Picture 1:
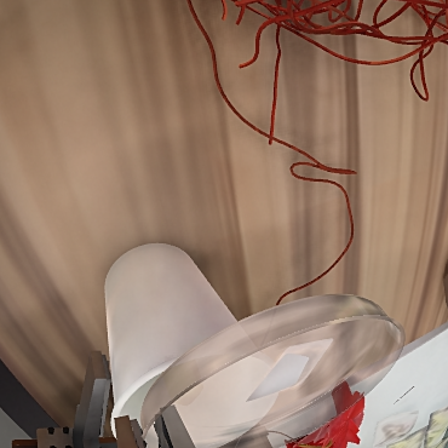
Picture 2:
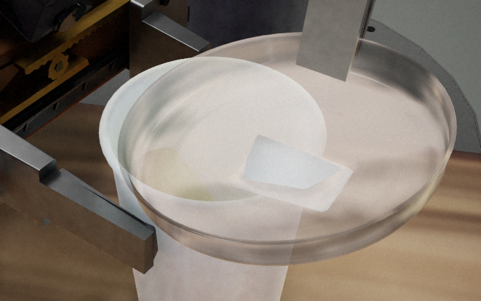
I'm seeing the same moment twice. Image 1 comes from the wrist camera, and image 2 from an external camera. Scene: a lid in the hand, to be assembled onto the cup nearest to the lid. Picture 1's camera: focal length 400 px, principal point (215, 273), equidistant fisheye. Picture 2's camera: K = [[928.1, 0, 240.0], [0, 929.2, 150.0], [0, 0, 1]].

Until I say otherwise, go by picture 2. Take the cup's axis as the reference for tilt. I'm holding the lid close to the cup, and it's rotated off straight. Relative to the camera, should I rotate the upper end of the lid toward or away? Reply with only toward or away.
toward

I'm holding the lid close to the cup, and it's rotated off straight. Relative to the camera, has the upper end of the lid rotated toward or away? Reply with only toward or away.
away

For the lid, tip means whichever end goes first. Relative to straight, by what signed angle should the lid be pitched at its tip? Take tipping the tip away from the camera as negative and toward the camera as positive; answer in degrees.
-3°

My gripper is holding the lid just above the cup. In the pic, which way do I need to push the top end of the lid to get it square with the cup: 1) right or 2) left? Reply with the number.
1

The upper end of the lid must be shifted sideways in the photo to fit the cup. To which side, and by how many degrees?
Right, 9°

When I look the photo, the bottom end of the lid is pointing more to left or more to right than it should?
right

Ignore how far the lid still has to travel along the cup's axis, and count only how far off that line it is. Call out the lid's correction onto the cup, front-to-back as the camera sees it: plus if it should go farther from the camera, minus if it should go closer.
+27 mm

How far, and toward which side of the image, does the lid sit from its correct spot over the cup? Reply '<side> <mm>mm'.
right 22mm

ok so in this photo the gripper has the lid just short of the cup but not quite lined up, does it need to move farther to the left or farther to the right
farther to the left
